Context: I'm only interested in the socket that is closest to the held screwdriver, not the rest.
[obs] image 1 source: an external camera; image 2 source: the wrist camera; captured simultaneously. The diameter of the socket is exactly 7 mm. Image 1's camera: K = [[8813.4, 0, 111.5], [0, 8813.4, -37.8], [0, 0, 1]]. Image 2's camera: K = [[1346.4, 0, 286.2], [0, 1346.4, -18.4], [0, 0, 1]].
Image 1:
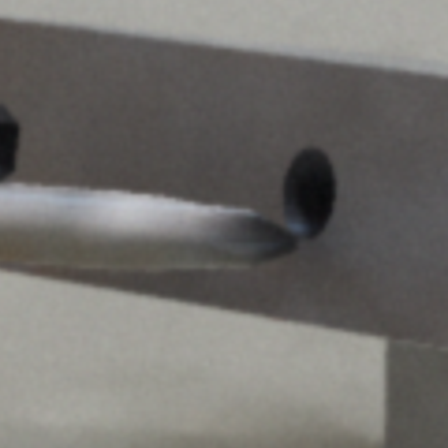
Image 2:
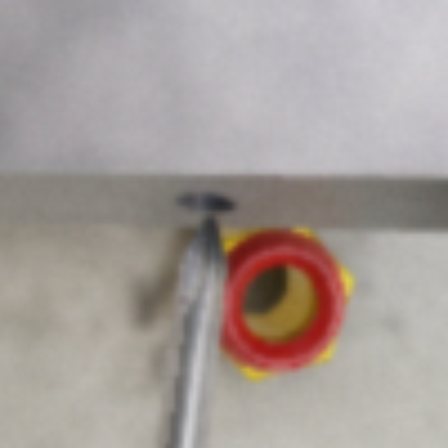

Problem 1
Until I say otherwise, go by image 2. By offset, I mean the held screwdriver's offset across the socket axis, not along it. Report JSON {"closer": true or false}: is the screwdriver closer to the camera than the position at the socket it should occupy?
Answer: {"closer": false}
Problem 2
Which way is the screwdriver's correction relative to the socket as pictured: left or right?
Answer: Left
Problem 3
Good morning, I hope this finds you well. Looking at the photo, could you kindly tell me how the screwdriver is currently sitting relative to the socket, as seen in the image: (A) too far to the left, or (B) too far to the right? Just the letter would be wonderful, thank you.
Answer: B
